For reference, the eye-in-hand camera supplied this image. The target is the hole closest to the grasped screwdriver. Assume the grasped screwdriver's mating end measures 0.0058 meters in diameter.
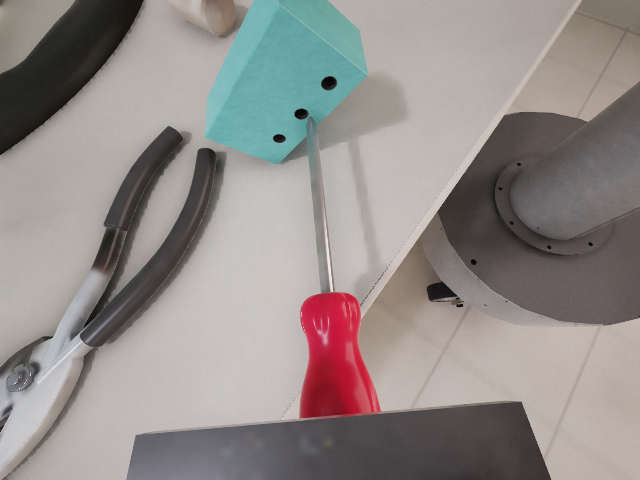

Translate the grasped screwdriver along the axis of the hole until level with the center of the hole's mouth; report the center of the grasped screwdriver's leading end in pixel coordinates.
[309, 113]

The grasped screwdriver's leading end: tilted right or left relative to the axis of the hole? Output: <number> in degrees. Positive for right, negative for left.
0

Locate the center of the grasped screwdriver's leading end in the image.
[310, 116]

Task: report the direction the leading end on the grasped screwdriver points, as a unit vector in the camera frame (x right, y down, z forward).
[-0.09, -0.93, 0.35]

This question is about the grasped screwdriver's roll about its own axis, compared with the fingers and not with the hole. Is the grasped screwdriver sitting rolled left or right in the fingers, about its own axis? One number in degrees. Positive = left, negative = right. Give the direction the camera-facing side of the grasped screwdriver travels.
-28

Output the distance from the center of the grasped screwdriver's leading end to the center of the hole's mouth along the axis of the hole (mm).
2

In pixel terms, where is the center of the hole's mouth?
[301, 114]

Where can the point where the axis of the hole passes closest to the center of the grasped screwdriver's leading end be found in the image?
[301, 117]

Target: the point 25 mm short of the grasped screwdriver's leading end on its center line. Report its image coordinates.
[314, 156]

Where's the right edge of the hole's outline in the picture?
[307, 113]

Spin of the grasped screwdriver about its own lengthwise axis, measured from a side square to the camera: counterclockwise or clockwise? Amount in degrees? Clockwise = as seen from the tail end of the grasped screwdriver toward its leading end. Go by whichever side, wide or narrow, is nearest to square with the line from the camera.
27° clockwise

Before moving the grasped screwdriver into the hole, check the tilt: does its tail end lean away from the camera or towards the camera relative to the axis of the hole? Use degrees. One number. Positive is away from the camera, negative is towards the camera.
-1

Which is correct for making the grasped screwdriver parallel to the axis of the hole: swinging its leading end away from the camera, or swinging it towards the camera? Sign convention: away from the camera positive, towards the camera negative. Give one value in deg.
-1
